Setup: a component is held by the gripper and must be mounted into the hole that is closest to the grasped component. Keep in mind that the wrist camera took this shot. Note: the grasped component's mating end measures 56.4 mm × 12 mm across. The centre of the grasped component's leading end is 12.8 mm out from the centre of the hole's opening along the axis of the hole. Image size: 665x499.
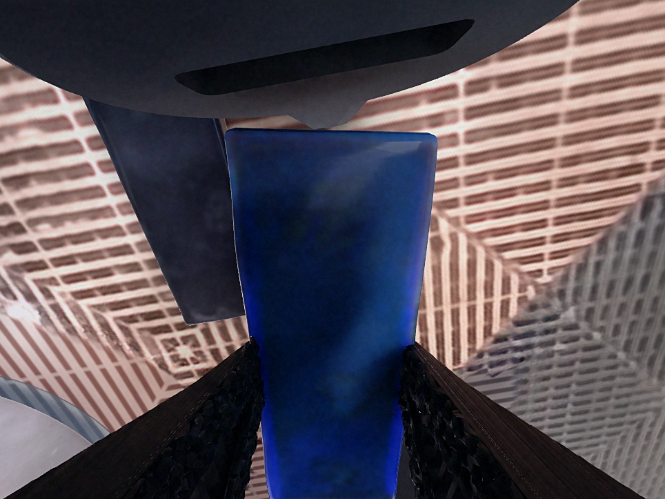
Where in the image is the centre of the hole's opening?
x=322, y=62
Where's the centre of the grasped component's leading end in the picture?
x=332, y=131
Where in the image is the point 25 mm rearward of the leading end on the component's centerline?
x=332, y=224
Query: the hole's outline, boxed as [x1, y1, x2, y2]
[165, 16, 482, 97]
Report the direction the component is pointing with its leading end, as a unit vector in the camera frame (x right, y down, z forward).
[0.02, -0.94, -0.33]
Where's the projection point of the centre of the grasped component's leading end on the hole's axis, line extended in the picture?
x=333, y=127
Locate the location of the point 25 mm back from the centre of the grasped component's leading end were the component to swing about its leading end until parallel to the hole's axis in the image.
x=346, y=223
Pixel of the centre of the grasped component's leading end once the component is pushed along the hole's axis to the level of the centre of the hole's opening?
x=323, y=74
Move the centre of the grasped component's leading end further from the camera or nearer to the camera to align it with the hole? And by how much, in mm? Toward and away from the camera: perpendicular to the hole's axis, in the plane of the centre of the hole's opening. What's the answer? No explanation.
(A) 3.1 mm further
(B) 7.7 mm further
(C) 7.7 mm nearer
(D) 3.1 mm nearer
C
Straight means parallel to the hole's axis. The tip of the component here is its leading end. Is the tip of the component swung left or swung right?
It's swung right.
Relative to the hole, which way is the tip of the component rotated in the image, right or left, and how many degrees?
Right, 10 degrees
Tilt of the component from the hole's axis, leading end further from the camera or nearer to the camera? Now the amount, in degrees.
2° further
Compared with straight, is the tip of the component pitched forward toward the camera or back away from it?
The tip is pitched back away from the camera.
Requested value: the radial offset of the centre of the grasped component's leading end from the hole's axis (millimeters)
7.7
